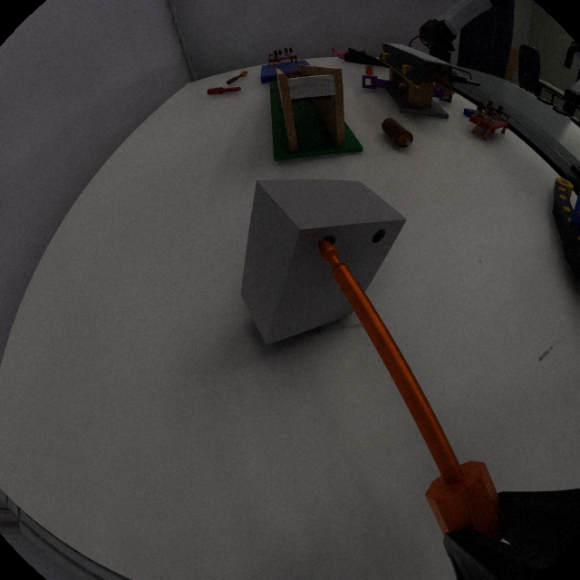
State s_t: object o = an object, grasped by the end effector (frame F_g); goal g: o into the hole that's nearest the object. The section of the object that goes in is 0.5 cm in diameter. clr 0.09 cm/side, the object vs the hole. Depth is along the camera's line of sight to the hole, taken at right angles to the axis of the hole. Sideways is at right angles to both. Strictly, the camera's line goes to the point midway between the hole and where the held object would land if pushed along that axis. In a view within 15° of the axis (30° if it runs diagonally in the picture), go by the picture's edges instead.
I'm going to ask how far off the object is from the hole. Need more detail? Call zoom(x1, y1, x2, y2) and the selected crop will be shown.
zoom(270, 200, 420, 350)
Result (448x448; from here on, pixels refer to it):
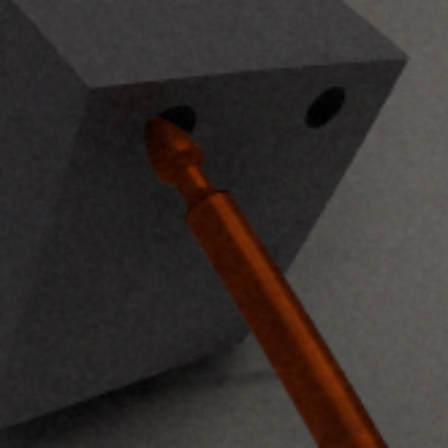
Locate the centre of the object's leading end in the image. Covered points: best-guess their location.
[152, 122]
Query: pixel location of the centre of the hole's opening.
[170, 130]
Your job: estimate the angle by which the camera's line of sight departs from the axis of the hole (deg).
55°
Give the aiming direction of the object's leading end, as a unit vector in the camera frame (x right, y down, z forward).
[-0.39, -0.79, 0.48]
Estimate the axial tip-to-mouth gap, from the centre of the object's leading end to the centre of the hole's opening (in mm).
1 mm
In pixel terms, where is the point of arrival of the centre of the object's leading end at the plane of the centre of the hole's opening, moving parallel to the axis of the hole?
[145, 114]
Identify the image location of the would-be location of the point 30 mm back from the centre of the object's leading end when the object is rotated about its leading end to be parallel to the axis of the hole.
[342, 350]
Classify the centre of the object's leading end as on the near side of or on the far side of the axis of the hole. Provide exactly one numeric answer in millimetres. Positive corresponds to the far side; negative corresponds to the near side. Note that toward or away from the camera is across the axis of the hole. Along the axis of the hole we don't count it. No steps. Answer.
-5
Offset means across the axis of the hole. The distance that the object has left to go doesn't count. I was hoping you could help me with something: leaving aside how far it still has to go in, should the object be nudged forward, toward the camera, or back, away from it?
back
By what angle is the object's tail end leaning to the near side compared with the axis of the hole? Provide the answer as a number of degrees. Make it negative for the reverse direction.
-1
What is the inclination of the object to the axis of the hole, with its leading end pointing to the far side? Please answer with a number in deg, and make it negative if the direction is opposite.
-1
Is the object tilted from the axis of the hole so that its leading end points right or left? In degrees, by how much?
Right, 6°
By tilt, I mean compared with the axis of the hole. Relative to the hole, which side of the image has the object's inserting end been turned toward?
Right
